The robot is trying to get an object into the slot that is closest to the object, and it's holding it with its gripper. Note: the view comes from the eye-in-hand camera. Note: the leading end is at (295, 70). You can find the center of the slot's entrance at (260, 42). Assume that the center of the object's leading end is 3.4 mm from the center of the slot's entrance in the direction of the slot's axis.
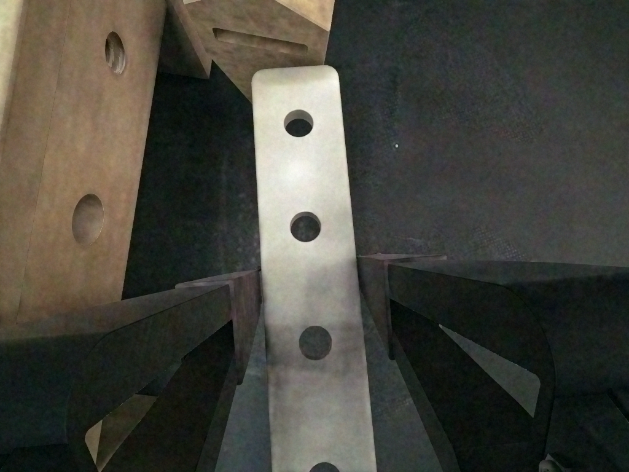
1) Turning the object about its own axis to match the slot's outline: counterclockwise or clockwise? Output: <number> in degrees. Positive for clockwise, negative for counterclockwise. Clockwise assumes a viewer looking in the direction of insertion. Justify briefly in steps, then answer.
Across its leading end, its midline runs from (256, 73) to (333, 68)
Matched to the slot, that would run from (256, 71) to (333, 70)
So it's rolled about 3° counterclockwise
Answer: 3

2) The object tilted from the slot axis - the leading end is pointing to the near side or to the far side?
far side

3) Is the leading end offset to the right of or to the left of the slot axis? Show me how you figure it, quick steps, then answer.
Leading end at (295, 70), slot at (260, 42)
Gap along the axis ≈ 3.4 mm
Pushed straight in, it lands at (296, 61)
Its miss has a component of 38.1 px right
Scale that way ≈ 2.97 px/mm
Offset = 38.1 / 2.97 = 12.8 mm
Answer: right

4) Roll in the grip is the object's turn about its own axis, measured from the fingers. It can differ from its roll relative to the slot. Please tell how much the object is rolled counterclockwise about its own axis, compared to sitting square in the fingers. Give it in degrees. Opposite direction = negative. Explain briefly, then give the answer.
Across its leading end, its midline runs from (256, 73) to (333, 68)
Square in the fingers, that would run from (256, 74) to (333, 67)
So it's rolled about 2° clockwise
Answer: -2

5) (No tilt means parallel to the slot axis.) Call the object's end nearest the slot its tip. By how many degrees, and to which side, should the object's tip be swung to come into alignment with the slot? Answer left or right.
11 degrees, right

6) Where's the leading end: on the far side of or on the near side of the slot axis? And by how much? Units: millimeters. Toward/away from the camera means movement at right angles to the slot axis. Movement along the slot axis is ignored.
6.4 mm to the far side

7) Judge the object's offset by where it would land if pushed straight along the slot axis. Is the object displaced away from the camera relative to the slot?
Yes

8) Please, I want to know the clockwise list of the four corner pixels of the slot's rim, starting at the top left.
(211, 26), (307, 45), (306, 56), (216, 40)

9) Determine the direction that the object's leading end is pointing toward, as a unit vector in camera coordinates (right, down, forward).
[-0.08, -0.98, 0.17]
